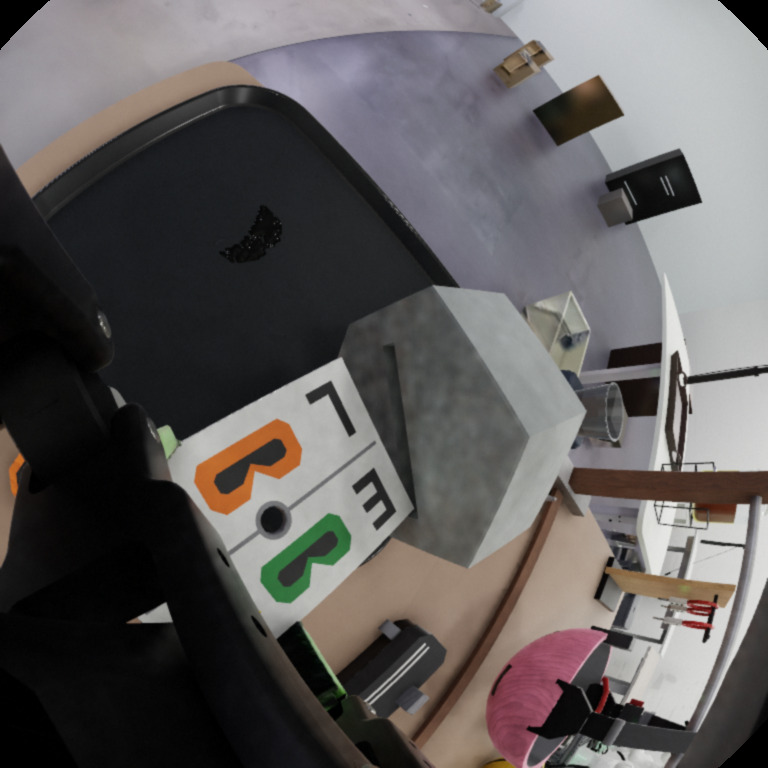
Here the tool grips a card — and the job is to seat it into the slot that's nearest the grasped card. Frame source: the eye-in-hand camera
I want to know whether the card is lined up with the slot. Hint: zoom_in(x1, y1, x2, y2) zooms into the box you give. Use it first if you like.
zoom_in(150, 290, 480, 620)
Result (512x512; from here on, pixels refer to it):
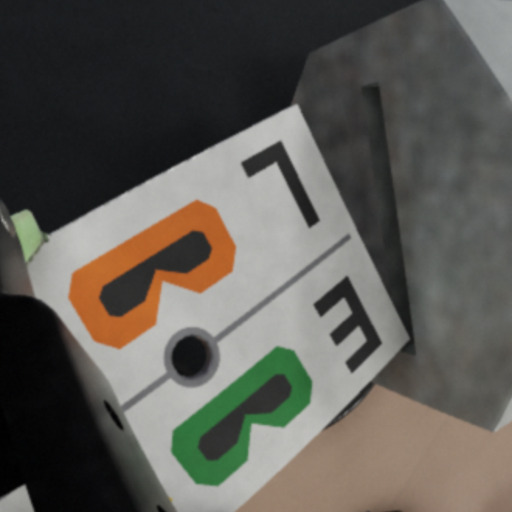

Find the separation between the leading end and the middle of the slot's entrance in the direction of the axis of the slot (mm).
11.9 mm

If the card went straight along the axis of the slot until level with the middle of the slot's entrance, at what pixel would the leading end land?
(389, 221)

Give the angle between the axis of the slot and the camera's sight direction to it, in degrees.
54°

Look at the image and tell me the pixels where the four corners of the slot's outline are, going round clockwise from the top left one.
(361, 86), (378, 80), (416, 356), (398, 350)

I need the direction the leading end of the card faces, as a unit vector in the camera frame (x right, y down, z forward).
[0.61, -0.40, 0.68]

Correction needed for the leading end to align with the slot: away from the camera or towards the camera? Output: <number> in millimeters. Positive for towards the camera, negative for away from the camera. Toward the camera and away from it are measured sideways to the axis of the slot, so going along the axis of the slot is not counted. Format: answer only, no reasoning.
-0.3

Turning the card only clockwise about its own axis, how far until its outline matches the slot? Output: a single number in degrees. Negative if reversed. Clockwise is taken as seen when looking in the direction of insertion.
3

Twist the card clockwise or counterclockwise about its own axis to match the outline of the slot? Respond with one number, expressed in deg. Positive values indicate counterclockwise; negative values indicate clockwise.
-3

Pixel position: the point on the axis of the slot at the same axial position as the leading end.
(353, 231)

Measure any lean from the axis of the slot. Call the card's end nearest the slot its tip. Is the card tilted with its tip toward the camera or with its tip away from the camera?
It's tilted 8° with its tip away from the camera.

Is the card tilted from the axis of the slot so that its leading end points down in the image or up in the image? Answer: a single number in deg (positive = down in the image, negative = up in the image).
-20

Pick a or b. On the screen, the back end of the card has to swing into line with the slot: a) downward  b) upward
b

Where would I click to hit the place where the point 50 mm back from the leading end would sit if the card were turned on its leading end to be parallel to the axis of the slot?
(167, 270)

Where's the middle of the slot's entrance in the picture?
(389, 223)

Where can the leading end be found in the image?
(353, 230)

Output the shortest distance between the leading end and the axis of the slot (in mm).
0.5 mm
